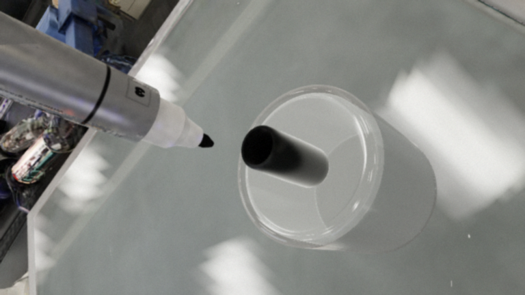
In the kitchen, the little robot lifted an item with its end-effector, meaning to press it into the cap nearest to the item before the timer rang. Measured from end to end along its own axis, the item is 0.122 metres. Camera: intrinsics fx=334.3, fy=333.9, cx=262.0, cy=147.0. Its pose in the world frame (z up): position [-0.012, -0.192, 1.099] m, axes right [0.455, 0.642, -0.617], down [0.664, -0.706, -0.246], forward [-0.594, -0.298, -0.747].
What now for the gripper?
Swing the item's back end 3° toward the bottom of the picture and 5° toward the viewer, pivoting on its leading end. Shift the item 4.6 mm toward the top of the picture. Then slide it straight in.
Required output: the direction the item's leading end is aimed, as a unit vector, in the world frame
[0.11, 0.00, -0.99]
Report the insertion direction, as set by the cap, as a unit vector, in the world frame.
[0.00, 0.00, -1.00]
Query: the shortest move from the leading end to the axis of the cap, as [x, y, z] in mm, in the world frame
[-1.3, 4.6, 0.0]
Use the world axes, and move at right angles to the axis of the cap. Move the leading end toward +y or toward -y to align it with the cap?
+y
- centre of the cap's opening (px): (257, 146)
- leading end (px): (212, 144)
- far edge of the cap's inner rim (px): (244, 141)
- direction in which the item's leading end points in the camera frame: [0.66, 0.32, 0.68]
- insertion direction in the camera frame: [0.62, 0.25, 0.75]
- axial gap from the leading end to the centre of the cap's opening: 18.6 mm
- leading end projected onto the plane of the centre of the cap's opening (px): (250, 157)
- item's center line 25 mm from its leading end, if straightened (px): (142, 120)
